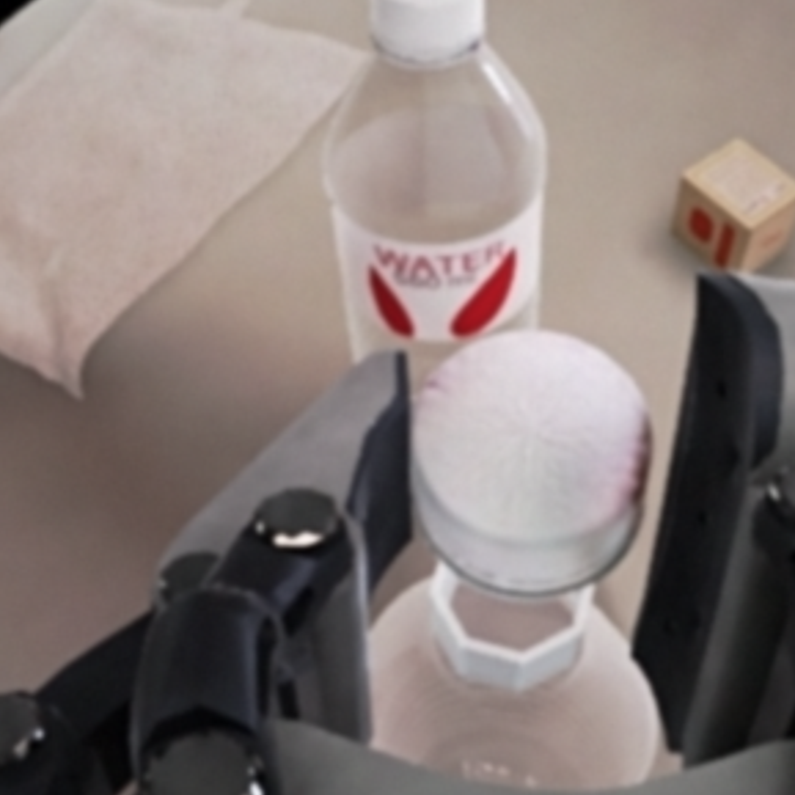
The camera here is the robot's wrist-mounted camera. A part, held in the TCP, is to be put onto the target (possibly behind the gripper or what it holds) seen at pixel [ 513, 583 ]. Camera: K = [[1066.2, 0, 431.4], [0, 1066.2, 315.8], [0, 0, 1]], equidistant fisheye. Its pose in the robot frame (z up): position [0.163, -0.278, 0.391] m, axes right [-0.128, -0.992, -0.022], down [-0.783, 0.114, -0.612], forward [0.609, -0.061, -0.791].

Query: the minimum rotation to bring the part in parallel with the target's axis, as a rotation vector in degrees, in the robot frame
[2, 5, 0]
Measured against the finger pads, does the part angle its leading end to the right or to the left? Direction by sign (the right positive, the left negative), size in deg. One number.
0
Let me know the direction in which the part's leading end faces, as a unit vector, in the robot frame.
[0.08, -0.03, -1.00]
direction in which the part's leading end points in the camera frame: [0.04, 0.54, 0.84]
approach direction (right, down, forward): [0.02, 0.61, 0.79]
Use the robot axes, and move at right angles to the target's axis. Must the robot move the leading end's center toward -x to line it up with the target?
yes
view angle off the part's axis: 24°
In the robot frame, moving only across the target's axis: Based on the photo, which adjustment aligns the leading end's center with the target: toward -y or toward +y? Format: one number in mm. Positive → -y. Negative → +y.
-1.5
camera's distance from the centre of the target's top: 17.7 cm
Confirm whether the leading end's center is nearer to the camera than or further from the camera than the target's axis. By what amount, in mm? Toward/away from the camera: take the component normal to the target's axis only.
3.0 mm further
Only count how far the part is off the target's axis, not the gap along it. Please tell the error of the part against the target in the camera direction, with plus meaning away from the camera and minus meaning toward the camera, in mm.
+3.0 mm
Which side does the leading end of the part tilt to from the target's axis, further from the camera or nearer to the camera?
further
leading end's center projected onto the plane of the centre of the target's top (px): [520, 568]
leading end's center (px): [529, 490]
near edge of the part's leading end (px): [516, 600]
